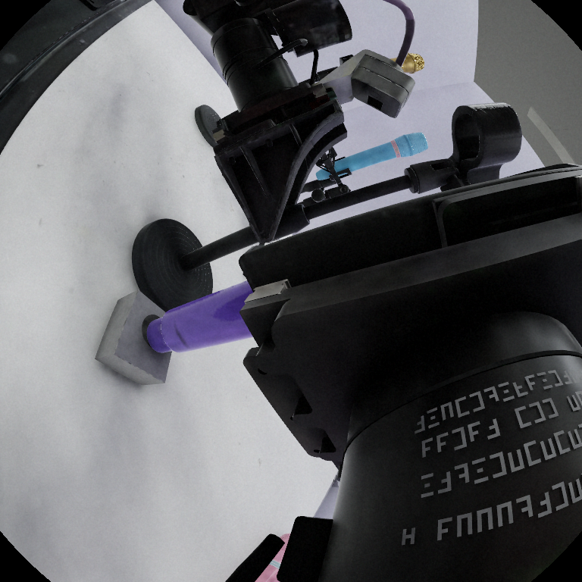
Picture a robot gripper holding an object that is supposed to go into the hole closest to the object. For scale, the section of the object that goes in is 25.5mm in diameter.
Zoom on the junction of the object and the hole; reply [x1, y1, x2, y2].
[100, 270, 230, 400]
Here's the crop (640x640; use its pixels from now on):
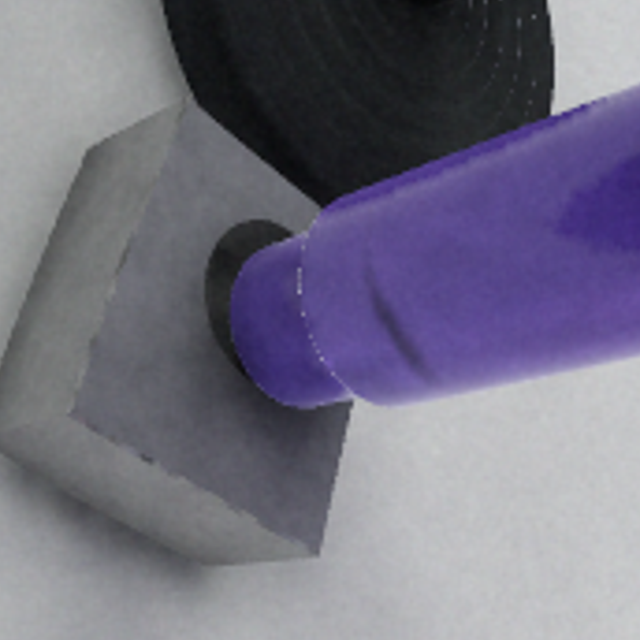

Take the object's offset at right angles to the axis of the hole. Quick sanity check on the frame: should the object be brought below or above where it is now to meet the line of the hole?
Above

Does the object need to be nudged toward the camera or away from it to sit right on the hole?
Away from it

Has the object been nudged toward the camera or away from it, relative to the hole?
Toward it
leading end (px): (289, 327)
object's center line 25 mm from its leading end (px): (399, 294)
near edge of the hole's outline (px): (209, 321)
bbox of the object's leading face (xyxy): [225, 246, 348, 408]
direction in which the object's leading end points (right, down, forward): [-0.91, 0.28, 0.30]
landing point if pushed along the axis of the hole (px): (272, 332)
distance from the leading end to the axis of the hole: 5 mm
